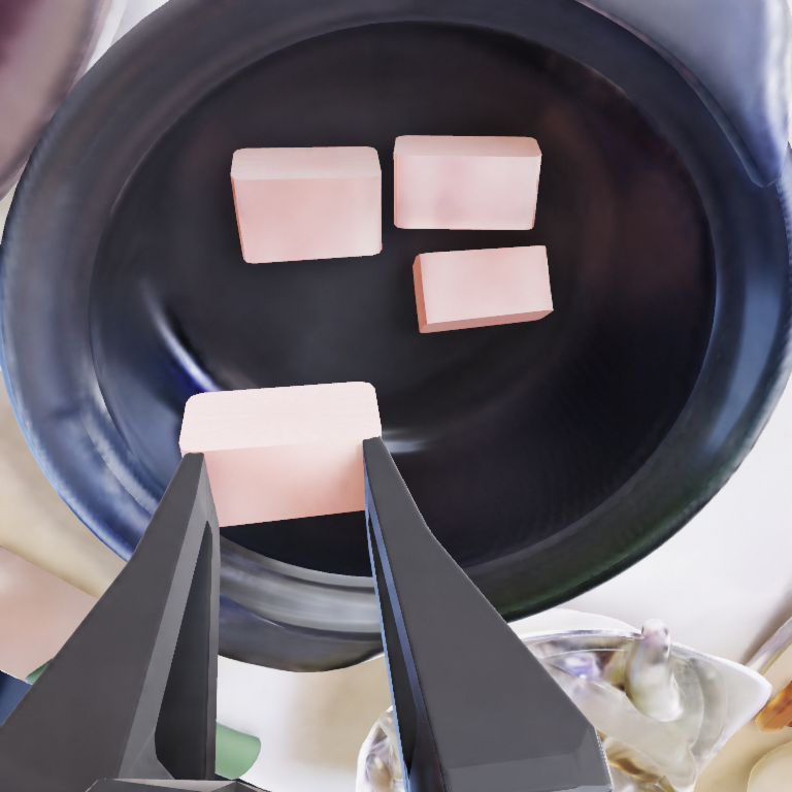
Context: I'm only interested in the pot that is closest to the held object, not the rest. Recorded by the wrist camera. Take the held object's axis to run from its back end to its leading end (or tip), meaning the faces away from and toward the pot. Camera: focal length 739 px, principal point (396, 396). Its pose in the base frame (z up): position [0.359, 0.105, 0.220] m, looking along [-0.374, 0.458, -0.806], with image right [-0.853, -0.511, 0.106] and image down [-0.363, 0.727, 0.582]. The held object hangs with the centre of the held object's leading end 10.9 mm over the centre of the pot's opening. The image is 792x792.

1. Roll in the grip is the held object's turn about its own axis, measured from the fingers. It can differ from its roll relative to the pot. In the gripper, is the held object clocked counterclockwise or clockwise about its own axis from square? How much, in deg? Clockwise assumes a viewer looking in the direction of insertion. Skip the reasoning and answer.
counterclockwise, 0.7 degrees

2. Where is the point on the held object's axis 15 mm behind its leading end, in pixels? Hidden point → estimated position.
(286, 470)

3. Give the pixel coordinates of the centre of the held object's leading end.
(286, 424)

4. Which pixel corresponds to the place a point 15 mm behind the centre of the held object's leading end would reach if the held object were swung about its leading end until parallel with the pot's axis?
(285, 469)

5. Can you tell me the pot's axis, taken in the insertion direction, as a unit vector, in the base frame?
[0.00, 0.00, -1.00]

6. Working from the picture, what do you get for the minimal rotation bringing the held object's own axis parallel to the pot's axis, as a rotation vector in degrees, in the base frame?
[0, 1, 0]

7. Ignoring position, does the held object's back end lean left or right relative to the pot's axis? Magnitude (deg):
right, 0.8 degrees

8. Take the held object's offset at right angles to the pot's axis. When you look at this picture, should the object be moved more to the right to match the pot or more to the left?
right

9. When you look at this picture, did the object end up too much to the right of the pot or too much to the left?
left

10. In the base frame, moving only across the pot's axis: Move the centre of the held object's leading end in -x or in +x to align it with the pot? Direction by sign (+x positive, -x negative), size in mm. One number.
-24.5

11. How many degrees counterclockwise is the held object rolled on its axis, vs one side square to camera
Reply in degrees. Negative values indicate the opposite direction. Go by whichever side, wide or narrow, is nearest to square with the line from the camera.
5.9

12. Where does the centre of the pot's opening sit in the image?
(410, 387)

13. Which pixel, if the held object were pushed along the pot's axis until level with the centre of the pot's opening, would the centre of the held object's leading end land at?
(287, 395)

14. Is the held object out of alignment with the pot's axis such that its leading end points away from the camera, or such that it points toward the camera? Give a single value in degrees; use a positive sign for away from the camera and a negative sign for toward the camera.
-0.6

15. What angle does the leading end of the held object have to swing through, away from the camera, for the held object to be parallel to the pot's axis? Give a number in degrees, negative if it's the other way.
0.6
